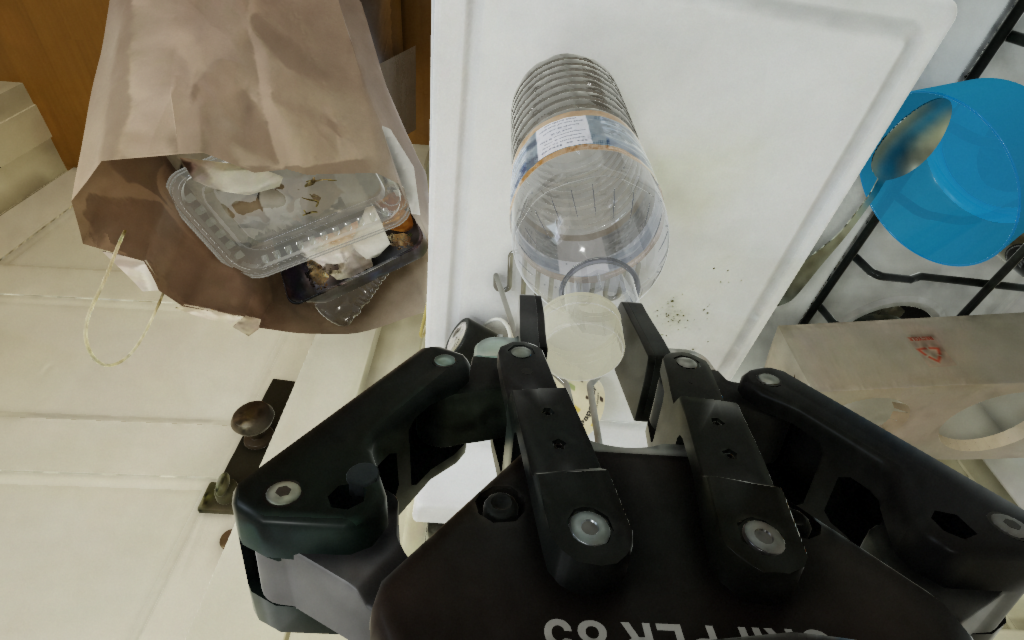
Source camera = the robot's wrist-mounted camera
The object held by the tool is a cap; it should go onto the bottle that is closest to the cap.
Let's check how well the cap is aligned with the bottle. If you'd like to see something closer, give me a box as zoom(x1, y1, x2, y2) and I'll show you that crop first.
zoom(500, 230, 700, 430)
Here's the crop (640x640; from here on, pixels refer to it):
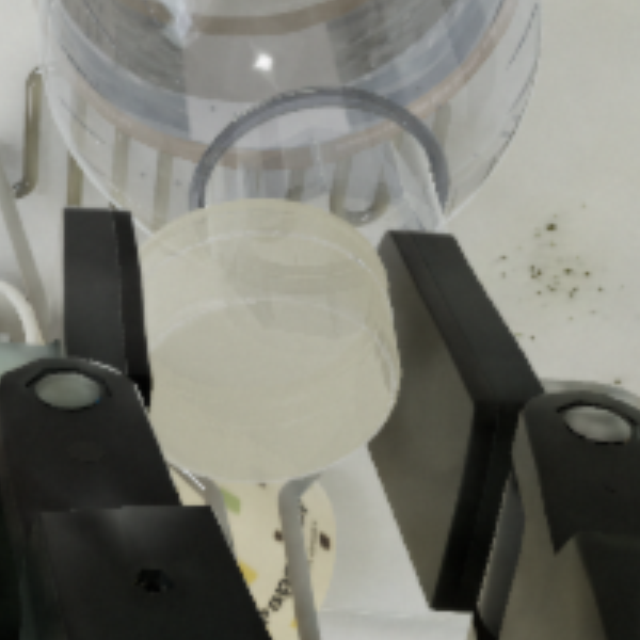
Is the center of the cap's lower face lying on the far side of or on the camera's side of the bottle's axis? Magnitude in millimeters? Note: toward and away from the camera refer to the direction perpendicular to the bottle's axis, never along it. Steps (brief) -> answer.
Leading end at (250, 303), bottle at (330, 264)
Gap along the axis ≈ 6.9 mm
Pushed straight on, it lands at (244, 259)
Its miss has a component of 18.5 px towards the camera
Scale that way ≈ 7.13 px/mm
Offset = 18.5 / 7.13 = 2.6 mm
Answer: 2.6 mm to the camera's side
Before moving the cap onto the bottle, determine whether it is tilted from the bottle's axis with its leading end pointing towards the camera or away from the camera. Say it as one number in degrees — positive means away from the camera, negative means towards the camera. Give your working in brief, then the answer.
Leading end at (250, 303)
10 mm back along its center line: (258, 373)
If it were straight, that would be at (259, 373)
The difference has a component of 0.0 px towards the camera
At about 7.27 px/mm, that's 0.0 / 7.27 = 0.0 mm
Its rear end leans asin(0.0 / 10) = 0° that way
Answer: 0
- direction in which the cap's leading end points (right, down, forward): [0.01, -0.67, 0.74]
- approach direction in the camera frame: [0.01, -0.67, 0.74]
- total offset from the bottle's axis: 9.1 mm
